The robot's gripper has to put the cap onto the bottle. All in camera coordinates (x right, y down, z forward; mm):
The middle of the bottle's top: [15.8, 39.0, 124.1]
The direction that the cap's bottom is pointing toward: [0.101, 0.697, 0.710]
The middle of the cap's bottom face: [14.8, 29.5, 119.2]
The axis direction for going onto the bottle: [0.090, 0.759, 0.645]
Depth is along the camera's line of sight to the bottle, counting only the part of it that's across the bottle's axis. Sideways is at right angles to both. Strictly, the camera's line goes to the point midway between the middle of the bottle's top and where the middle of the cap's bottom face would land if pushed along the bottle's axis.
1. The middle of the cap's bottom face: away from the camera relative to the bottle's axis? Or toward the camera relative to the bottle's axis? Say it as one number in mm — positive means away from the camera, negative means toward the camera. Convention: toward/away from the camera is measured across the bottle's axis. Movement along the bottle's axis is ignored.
2.3
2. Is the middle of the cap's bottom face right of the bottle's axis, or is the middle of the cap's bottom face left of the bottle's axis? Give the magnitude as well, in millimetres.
Left, 0.2 mm
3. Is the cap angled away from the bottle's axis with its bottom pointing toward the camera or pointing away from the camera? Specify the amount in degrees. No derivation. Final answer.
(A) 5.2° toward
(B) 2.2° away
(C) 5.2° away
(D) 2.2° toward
C
